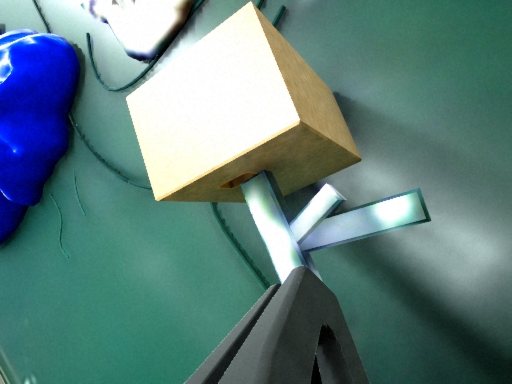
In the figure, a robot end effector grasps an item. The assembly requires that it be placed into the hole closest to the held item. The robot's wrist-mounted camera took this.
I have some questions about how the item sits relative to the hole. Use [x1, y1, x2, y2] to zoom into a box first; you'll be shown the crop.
[200, 110, 350, 260]
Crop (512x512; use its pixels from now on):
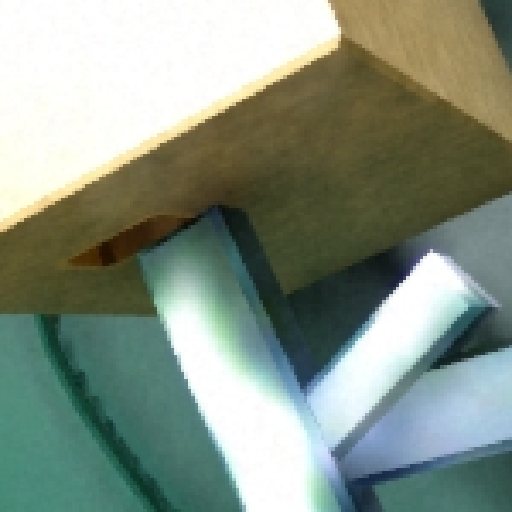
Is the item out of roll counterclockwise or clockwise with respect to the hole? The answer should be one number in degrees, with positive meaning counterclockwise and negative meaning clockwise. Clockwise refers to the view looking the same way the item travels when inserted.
1
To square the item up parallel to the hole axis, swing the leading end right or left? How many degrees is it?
Right, 1 deg
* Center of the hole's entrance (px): [132, 242]
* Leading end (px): [189, 229]
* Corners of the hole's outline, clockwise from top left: [61, 263], [158, 213], [201, 221], [108, 267]
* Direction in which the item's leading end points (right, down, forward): [-0.34, -0.91, 0.25]
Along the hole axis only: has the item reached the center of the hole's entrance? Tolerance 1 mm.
Yes
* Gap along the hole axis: 0.7 mm
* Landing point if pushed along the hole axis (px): [186, 223]
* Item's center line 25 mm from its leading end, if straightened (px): [290, 506]
